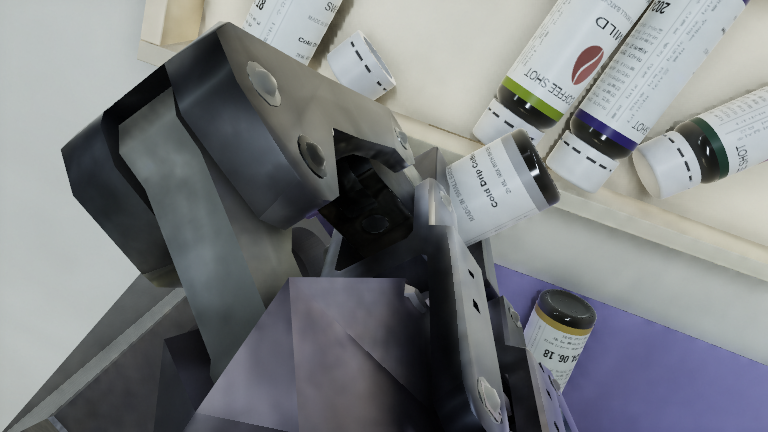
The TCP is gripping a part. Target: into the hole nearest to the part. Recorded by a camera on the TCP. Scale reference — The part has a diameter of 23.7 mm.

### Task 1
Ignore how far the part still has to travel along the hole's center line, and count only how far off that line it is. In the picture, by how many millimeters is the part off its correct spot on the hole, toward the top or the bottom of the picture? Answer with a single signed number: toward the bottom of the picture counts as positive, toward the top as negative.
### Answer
+6.2 mm
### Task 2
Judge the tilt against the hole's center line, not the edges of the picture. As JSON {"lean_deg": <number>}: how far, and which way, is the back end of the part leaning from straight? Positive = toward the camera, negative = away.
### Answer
{"lean_deg": -8}
